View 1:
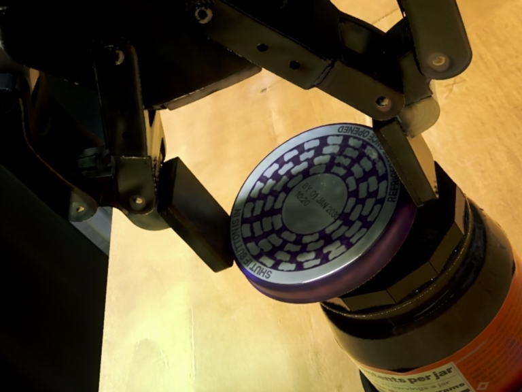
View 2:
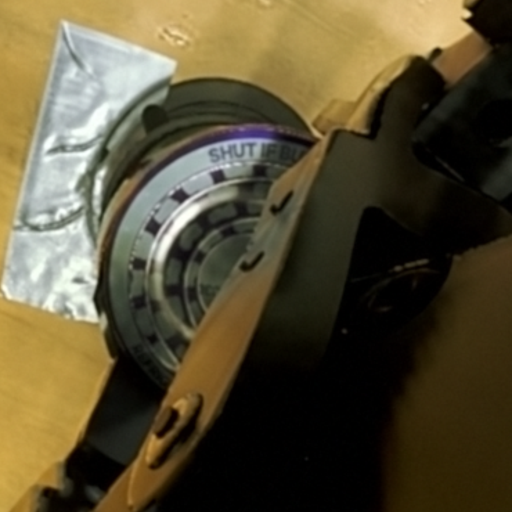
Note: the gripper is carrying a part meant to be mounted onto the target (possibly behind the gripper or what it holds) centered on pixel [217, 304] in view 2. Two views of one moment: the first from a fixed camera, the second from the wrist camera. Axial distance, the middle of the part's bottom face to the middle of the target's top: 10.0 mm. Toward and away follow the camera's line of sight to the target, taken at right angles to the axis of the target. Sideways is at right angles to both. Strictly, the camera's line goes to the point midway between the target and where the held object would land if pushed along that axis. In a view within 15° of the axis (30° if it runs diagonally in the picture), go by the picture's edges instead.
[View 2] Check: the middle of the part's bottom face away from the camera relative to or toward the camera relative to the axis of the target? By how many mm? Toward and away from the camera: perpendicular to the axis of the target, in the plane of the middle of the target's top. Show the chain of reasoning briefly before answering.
View 2: leading end at (256, 280), target at (217, 304)
View 1: leading end at (324, 215), target at (372, 222)
Let g be the gap along the axis, d the offset away from view 2's camera, and s the offset to the right in view 2
s ≈ 9.8 mm
In view 2 it looks -5.2 mm out along the axis: 0.34 g + 0.93 d - 0.09 s = -5.2
In view 1 it looks 11.4 mm out along the axis: 0.76 g + 0.25 d + 0.6 s = 11.4
Solving: g = 10.0 mm, d = -8.3 mm
Final answer: toward, 8.3 mm

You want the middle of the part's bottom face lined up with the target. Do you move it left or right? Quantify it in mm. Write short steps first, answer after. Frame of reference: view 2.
Leading end at (256, 280), target at (217, 304)
Gap along the axis ≈ 10.0 mm
Pushed straight on, it lands at (253, 267)
Its miss has a component of 40.4 px right
Scale that way ≈ 4.11 px/mm
Offset = 40.4 / 4.11 = 9.8 mm
Final answer: left, 9.8 mm

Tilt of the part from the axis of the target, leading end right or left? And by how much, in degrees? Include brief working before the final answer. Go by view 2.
Leading end at (256, 280)
10 mm back along its center line: (253, 292)
If it were straight, that would be at (259, 294)
The difference has a component of 6.1 px left
At about 4.77 px/mm, that's 6.1 / 4.77 = 1.3 mm
Its back end leans asin(1.3 / 10) = 7° that way, so its leading end points right
Final answer: right, 7°

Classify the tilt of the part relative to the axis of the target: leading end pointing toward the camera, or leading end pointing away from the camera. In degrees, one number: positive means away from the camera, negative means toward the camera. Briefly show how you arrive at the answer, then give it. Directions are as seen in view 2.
Leading end at (256, 280)
10 mm back along its center line: (253, 292)
If it were straight, that would be at (259, 294)
The difference has a component of 2.8 px toward the camera
At about 4.5 px/mm, that's 2.8 / 4.5 = 0.6 mm
Its back end leans asin(0.6 / 10) = 3° that way, so its leading end points away from the camera
Final answer: +3
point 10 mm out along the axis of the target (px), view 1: (358, 204)
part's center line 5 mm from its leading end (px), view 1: (317, 207)
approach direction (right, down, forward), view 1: [0.53, 0.63, 0.57]
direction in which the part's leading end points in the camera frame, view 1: [0.49, 0.55, 0.68]
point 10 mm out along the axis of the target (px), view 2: (217, 319)
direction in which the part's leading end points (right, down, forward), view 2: [0.09, -0.30, 0.95]
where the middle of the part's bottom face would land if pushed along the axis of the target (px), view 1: (338, 233)
